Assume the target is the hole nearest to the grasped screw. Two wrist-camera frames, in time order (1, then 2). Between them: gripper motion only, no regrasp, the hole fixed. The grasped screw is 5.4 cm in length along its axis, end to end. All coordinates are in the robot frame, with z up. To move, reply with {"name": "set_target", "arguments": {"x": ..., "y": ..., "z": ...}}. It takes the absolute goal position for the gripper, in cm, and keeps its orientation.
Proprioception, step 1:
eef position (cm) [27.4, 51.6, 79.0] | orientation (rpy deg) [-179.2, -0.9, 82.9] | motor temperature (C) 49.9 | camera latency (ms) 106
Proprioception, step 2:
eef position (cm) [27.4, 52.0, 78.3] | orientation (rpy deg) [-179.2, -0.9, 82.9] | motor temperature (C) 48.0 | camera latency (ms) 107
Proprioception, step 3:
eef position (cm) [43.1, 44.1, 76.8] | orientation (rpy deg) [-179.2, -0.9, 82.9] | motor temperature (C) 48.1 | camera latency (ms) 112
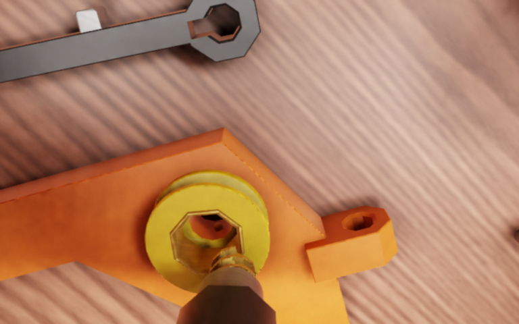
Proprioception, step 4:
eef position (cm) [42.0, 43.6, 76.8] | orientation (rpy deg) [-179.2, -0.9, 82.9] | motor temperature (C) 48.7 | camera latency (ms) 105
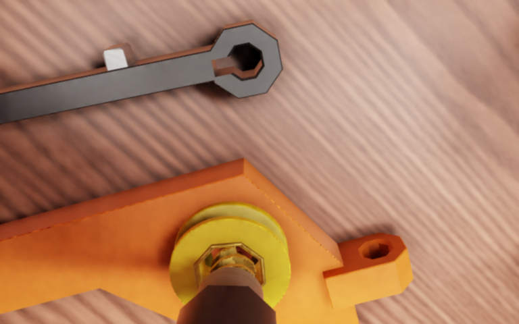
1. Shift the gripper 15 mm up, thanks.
{"name": "set_target", "arguments": {"x": 42.0, "y": 43.6, "z": 78.3}}
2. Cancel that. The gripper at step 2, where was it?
[27.4, 52.0, 78.3]
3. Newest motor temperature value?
48.7 C
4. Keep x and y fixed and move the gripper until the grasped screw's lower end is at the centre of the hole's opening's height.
{"name": "set_target", "arguments": {"x": 42.0, "y": 43.6, "z": 76.6}}
